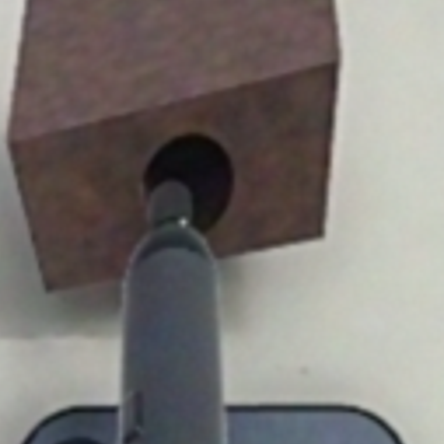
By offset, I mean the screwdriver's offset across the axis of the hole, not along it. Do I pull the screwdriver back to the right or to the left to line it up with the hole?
right
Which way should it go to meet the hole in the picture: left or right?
Right
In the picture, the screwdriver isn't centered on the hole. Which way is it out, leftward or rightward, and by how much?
Leftward, 3 mm
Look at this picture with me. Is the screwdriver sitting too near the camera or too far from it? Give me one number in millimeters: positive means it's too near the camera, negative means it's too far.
+4 mm
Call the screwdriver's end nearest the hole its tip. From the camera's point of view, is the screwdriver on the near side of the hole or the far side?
The near side.
